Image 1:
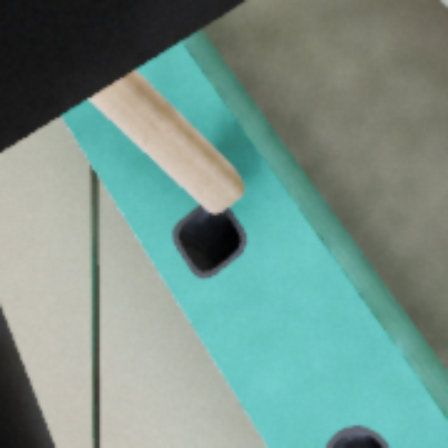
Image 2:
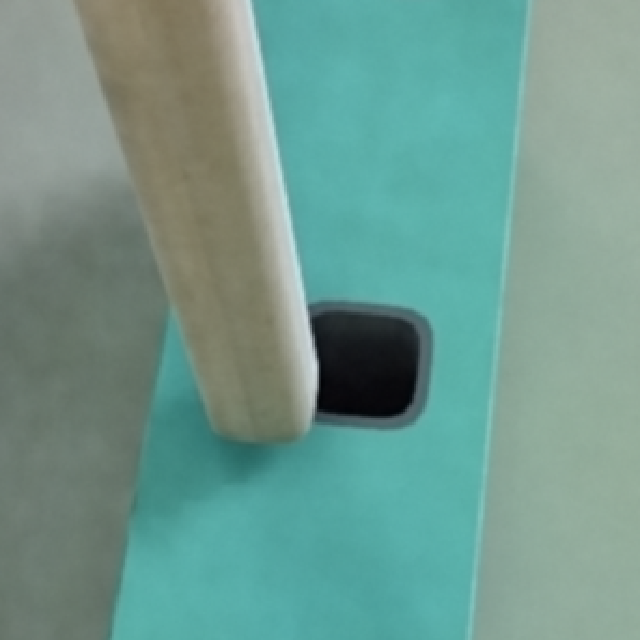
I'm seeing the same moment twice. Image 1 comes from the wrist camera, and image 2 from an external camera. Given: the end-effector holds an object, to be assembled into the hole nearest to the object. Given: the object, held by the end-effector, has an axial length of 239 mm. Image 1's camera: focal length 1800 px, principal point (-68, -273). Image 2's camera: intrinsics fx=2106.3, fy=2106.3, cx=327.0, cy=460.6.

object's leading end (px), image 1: (221, 188)
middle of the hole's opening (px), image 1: (209, 238)
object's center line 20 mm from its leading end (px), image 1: (173, 143)
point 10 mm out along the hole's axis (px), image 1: (189, 225)
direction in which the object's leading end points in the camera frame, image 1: [0.52, 0.56, 0.64]
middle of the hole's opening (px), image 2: (358, 363)
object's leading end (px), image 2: (263, 396)
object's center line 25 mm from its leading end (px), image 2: (234, 273)
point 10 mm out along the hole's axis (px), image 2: (358, 299)
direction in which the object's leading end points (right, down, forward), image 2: [0.05, 0.32, 0.95]
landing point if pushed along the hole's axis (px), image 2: (264, 408)
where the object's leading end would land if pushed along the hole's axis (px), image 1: (225, 191)
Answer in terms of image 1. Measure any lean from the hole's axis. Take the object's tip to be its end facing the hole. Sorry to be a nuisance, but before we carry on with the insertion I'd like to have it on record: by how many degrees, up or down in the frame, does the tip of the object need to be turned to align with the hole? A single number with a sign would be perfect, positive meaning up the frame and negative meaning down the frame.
+9°
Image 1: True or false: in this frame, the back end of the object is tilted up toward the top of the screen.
True
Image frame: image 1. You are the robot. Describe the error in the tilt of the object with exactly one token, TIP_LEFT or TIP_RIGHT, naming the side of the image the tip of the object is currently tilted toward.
TIP_RIGHT
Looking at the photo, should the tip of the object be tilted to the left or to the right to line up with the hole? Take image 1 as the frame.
To the left.
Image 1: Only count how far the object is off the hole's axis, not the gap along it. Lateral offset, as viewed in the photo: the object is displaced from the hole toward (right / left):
Right
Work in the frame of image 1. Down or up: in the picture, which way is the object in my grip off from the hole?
up
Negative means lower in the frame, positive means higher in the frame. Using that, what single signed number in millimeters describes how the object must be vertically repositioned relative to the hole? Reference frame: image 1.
-8.0 mm
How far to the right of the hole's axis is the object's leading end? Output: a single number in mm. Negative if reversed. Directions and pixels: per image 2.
-7.9
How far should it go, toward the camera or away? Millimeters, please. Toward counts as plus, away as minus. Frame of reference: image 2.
-3.9 mm
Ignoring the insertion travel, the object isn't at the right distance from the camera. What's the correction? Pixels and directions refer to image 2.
Move it farther from the camera.
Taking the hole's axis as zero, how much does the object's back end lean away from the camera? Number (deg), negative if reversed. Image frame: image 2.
-9
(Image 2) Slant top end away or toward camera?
away
